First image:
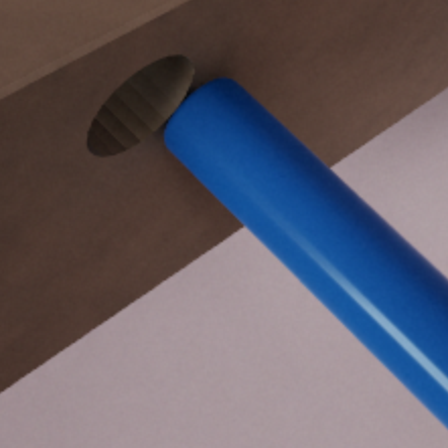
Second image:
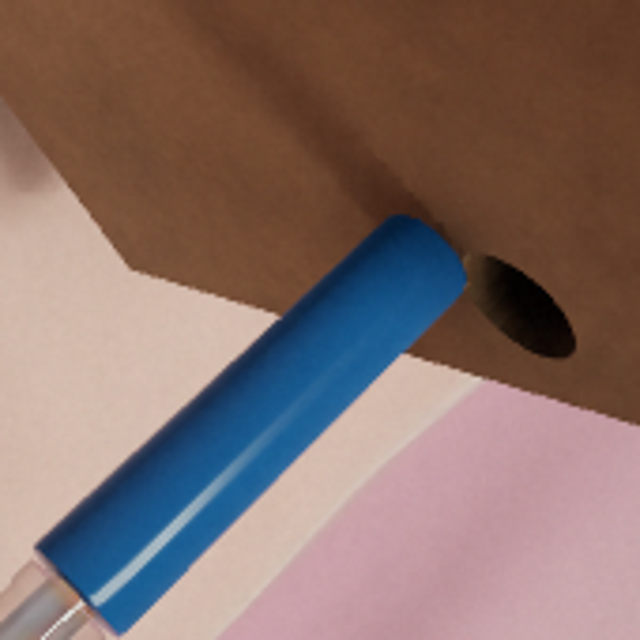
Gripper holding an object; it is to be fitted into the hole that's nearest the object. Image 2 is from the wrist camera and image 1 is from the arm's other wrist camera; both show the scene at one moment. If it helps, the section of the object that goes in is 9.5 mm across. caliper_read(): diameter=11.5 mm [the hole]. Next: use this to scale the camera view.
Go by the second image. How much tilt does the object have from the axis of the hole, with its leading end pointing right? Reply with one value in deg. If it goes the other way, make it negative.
1
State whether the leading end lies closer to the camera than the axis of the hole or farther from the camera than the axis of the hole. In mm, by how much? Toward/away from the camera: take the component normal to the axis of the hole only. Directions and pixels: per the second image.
Farther, 3 mm
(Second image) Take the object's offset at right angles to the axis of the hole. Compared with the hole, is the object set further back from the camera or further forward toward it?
Further back
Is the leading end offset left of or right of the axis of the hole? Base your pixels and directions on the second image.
Left
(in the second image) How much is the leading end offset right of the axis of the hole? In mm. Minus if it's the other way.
-8
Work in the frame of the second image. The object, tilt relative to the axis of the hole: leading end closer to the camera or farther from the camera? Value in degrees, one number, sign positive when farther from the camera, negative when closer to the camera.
-1
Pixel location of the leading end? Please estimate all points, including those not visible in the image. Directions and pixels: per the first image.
[195, 108]
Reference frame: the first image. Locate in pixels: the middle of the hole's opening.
[141, 106]
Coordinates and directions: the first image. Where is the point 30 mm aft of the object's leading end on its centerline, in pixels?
[430, 335]
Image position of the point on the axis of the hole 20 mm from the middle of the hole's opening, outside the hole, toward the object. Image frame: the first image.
[304, 269]
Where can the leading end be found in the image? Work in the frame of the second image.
[430, 249]
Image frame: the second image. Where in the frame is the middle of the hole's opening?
[516, 307]
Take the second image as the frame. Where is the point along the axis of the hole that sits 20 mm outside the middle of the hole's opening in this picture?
[349, 480]
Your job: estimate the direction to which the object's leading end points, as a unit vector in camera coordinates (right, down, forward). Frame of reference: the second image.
[0.72, -0.67, 0.18]
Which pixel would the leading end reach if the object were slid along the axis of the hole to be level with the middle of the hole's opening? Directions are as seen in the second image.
[432, 247]
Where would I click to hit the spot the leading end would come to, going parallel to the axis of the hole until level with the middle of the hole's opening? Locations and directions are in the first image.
[194, 107]
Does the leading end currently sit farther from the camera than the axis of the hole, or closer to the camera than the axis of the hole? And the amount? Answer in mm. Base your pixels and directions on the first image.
Farther, 8 mm
